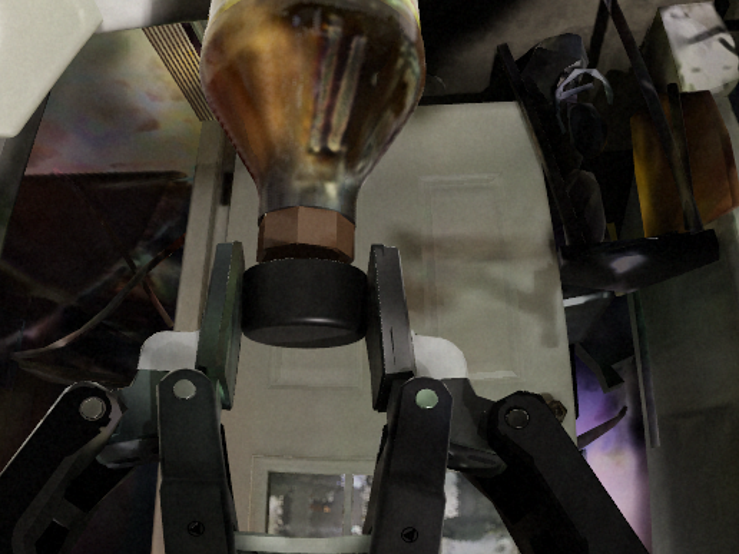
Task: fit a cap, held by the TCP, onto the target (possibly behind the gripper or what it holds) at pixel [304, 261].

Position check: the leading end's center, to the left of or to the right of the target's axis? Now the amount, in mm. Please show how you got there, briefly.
Leading end at (305, 278), target at (304, 261)
Gap along the axis ≈ 5.6 mm
Pushed straight on, it lands at (305, 257)
Its miss has a component of 1.0 px right
Scale that way ≈ 3.92 px/mm
Offset = 1.0 / 3.92 = 0.3 mm
Answer: 0.3 mm right
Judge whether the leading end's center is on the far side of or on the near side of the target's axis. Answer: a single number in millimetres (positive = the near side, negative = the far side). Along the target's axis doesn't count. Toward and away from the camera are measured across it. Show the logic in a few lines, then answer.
Leading end at (305, 278), target at (304, 261)
Gap along the axis ≈ 5.6 mm
Pushed straight on, it lands at (305, 257)
Its miss has a component of 3.5 px to the near side
Scale that way ≈ 1.36 px/mm
Offset = 3.5 / 1.36 = 2.6 mm
Answer: 2.6
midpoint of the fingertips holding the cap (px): (305, 264)
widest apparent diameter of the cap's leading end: 124 px
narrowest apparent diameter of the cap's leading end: 38 px
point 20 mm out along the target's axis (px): (301, 336)
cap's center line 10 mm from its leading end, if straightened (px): (303, 316)
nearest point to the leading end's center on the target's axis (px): (303, 281)
